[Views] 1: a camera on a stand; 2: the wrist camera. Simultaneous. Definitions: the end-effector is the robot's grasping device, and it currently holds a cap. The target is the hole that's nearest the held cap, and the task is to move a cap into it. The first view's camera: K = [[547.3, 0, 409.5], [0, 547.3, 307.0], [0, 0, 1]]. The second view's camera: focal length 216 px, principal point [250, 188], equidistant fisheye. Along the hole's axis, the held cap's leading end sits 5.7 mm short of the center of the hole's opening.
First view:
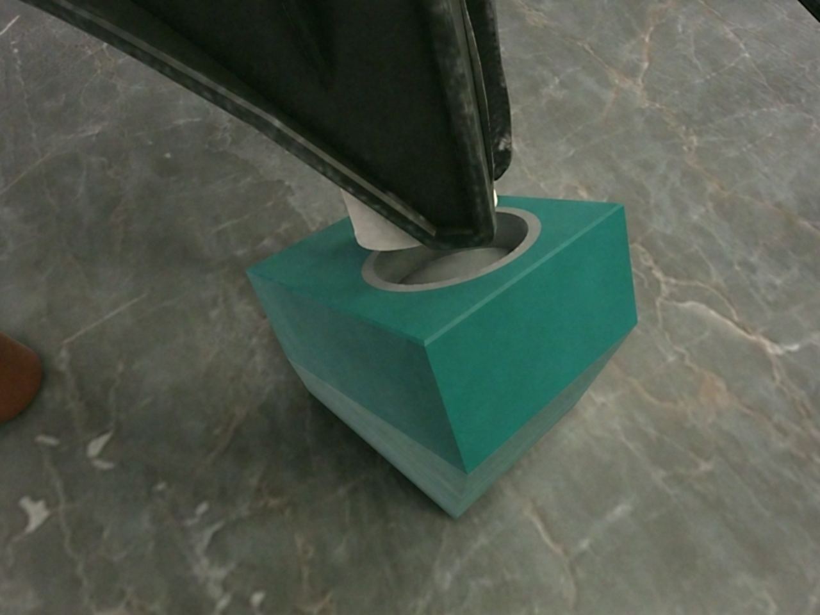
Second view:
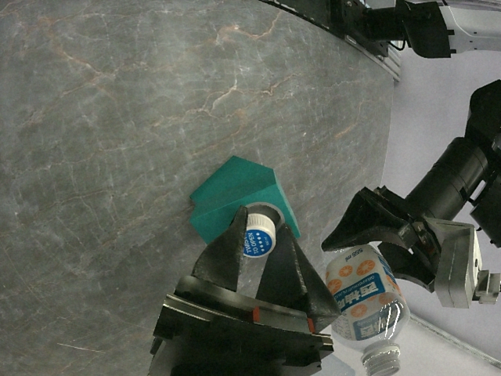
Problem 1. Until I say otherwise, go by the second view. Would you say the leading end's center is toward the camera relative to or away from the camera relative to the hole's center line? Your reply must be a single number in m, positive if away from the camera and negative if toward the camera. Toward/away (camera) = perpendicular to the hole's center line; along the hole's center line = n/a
0.002

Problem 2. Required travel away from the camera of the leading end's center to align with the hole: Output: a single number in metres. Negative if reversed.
-0.002

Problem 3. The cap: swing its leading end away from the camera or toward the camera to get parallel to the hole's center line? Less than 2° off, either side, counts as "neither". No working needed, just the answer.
neither

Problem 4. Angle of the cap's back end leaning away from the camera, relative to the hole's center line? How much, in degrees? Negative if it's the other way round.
-1

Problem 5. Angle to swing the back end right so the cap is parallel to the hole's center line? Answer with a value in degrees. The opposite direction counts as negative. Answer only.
1
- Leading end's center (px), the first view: [426, 218]
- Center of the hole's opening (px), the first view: [448, 244]
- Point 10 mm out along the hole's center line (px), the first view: [435, 200]
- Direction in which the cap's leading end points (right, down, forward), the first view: [0.28, 0.86, 0.44]
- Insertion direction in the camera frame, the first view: [0.29, 0.85, 0.45]
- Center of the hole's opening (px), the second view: [260, 223]
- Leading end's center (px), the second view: [254, 230]
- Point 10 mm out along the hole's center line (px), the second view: [260, 231]
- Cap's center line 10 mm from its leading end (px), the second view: [254, 238]
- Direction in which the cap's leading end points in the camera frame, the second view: [0.03, -0.43, 0.90]
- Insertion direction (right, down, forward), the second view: [0.02, -0.44, 0.90]
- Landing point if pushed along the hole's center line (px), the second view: [254, 225]
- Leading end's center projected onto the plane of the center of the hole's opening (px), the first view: [433, 242]

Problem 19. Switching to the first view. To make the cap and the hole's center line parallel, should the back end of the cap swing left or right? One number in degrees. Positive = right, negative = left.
0

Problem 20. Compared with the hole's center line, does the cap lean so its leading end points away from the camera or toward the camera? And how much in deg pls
1° toward
